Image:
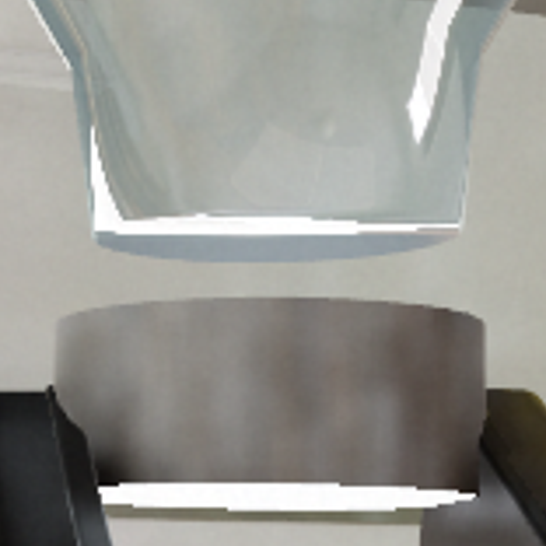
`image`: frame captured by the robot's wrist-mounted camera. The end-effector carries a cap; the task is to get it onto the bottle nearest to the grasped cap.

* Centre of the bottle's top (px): (275, 235)
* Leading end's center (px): (266, 326)
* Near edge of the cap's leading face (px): (265, 296)
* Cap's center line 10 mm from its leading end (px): (265, 468)
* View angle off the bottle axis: 81 degrees
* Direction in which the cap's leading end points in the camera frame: [0.02, -0.99, 0.12]
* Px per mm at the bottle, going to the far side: 2.3
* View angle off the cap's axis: 83 degrees
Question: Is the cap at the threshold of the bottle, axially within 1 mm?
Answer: No
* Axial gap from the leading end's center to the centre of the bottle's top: 5.8 mm
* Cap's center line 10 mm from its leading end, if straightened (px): (268, 469)
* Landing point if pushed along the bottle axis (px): (264, 245)
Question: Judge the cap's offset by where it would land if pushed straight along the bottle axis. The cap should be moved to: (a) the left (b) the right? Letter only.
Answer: b
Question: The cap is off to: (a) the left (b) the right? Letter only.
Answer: a
